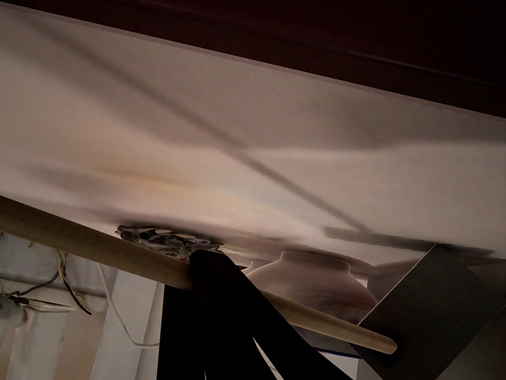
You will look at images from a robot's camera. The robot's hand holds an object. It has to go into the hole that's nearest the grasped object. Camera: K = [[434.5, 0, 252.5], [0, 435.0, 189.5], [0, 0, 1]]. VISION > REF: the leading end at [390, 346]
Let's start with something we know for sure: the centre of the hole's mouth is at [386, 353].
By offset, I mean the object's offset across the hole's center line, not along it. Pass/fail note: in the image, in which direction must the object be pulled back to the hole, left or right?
Left
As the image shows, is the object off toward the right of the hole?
Yes
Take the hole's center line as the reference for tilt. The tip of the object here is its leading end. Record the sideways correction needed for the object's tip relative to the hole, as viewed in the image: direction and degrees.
Left, 25°
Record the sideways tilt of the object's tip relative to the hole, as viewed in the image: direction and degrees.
Right, 25°
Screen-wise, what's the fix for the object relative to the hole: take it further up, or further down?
Take it further down on the screen.
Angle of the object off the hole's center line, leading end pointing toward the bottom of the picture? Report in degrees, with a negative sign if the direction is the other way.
9
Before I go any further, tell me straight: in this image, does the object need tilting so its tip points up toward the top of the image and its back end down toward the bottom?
Yes
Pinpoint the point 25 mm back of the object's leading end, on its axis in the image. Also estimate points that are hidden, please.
[370, 339]
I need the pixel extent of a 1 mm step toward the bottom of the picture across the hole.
2.1
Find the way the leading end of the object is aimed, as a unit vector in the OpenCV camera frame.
[0.60, 0.38, 0.70]
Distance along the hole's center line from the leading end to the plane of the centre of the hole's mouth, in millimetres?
Unclear when looking along the axis: about 0 to 14 mm. A side view would help.
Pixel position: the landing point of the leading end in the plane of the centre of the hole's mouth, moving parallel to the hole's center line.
[390, 346]
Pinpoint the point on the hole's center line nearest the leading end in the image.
[387, 353]
